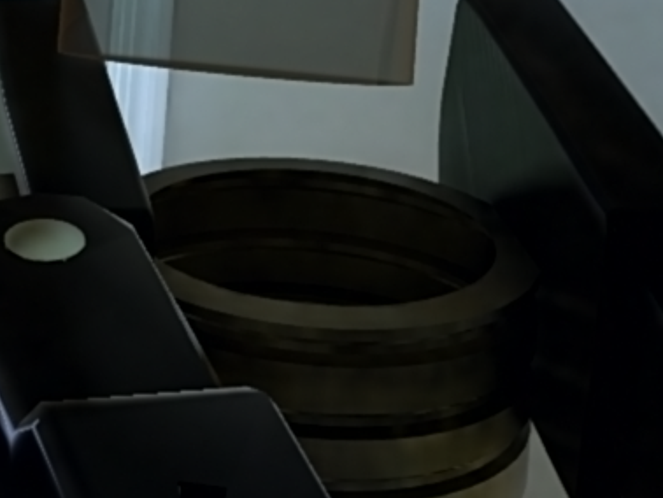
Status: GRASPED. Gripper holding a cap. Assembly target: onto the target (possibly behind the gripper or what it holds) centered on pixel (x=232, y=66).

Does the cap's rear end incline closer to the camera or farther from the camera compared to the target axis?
Farther
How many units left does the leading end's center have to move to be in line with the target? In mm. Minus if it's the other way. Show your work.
Leading end at (311, 232), target at (232, 66)
Gap along the axis ≈ 10.9 mm
Pushed straight on, it lands at (322, 75)
Its miss has a component of 89.5 px right
Scale that way ≈ 14.45 px/mm
Offset = 89.5 / 14.45 = 6.2 mm
=> 6.2
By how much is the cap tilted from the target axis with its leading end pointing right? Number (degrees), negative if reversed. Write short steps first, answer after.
Leading end at (311, 232)
10 mm back along its center line: (304, 365)
If it were straight, that would be at (301, 376)
The difference has a component of 3.8 px right
At about 14.63 px/mm, that's 3.8 / 14.63 = 0.3 mm
Its rear end leans asin(0.3 / 10) = 2° that way, so its leading end points left
=> -2
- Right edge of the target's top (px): (415, 84)
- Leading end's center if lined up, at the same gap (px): (221, 221)
